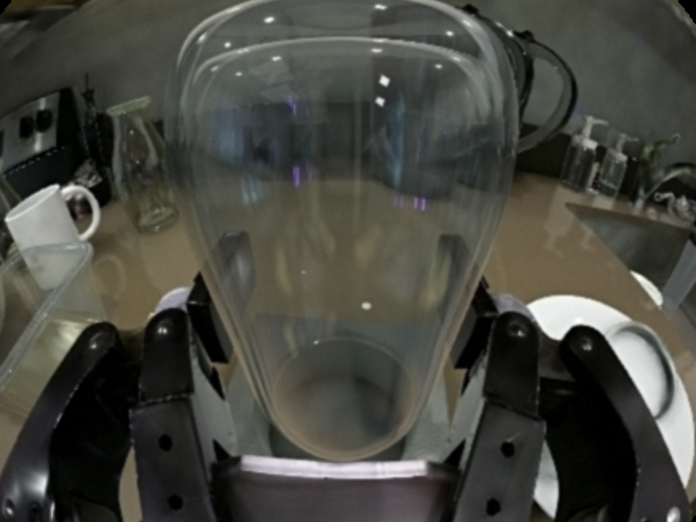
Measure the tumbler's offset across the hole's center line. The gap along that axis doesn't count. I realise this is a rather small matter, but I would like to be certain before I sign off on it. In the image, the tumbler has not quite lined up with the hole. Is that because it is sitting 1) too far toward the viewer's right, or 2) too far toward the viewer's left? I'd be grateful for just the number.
1
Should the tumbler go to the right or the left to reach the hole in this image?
The left
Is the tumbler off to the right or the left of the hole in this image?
The right
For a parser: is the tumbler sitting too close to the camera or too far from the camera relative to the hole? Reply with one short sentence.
It is too far from the camera.
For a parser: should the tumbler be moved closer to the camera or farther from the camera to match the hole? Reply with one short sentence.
It should be moved closer to the camera.
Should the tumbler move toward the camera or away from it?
toward
